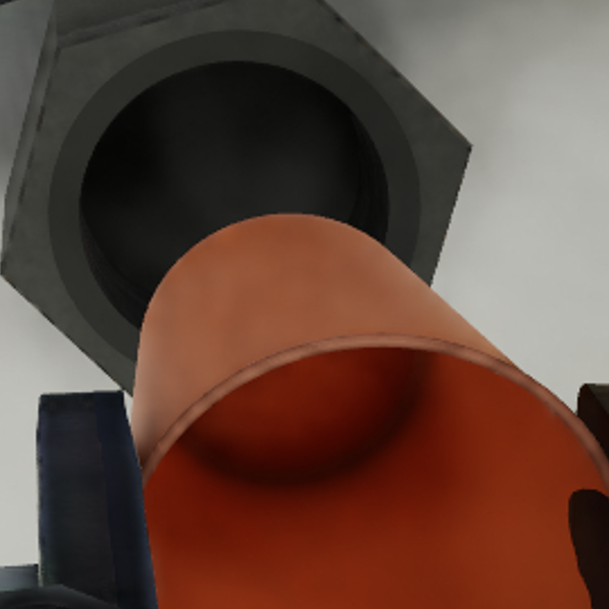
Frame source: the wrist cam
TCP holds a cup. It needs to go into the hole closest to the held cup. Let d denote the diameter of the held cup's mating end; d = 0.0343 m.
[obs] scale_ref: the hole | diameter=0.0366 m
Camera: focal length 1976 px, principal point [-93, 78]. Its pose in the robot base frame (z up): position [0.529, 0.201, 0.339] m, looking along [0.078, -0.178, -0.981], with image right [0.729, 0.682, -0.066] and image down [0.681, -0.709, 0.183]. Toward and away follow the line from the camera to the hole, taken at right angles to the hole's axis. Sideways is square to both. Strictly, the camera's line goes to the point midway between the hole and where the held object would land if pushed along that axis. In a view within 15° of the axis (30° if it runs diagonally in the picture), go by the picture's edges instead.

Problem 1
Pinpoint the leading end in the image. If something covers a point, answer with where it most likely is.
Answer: [282, 348]

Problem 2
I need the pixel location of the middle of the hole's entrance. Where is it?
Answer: [233, 212]

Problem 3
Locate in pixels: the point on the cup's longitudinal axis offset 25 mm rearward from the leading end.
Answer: [321, 444]

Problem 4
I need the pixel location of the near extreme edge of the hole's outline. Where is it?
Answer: [179, 70]

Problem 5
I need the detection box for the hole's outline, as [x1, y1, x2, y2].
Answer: [78, 61, 389, 359]

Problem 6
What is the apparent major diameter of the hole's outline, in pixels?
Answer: 311

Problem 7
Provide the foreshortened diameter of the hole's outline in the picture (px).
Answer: 295

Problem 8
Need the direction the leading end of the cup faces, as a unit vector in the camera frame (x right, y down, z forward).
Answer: [0.04, -0.22, 0.97]

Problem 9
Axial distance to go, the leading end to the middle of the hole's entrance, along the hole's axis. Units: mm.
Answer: 31.2 mm

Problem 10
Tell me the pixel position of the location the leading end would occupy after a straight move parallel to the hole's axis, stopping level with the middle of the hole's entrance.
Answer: [251, 265]

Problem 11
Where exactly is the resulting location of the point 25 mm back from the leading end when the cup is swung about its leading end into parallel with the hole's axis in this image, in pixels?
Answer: [315, 435]

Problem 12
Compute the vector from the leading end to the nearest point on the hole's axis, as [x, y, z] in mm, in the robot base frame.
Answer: [-6.2, 3.2, 0.0]

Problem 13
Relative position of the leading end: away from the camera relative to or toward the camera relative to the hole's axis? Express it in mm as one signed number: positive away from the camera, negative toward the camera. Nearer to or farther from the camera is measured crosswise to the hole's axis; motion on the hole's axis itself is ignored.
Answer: 6.9

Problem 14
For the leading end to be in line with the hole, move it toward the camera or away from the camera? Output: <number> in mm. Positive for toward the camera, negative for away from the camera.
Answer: 6.9

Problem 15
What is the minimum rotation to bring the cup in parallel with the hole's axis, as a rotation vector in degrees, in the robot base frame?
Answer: [-1, -2, 0]

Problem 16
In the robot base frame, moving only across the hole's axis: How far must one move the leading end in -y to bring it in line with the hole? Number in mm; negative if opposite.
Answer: -3.2

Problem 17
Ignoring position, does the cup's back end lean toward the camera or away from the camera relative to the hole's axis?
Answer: Away

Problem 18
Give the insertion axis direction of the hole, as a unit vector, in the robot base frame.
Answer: [0.00, 0.00, -1.00]
